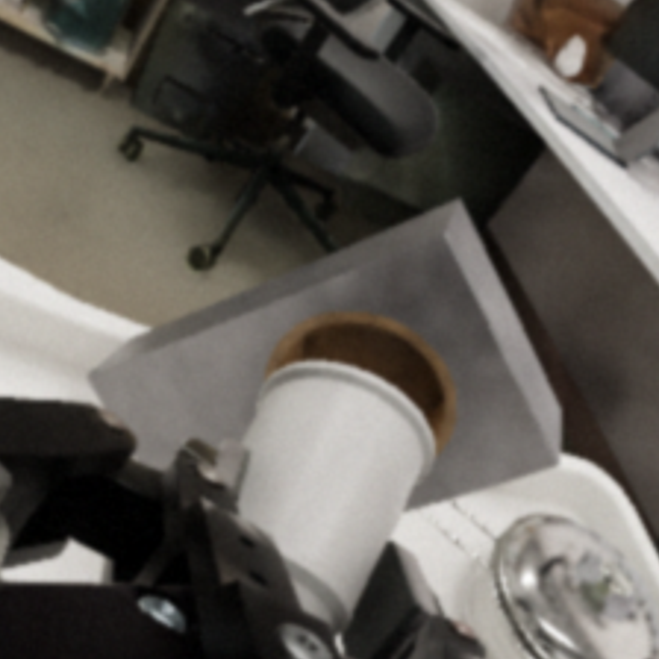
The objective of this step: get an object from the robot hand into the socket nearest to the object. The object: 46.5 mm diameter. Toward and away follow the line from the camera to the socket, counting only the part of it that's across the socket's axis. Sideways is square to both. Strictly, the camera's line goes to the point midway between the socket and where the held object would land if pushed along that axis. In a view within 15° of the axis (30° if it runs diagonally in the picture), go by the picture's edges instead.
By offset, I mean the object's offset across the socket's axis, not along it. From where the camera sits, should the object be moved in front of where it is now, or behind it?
behind
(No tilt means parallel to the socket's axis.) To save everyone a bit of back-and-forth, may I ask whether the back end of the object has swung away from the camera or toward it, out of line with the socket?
Away
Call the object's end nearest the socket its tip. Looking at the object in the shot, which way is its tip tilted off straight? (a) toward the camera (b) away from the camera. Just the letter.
a
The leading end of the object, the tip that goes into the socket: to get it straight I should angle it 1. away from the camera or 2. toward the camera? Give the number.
1
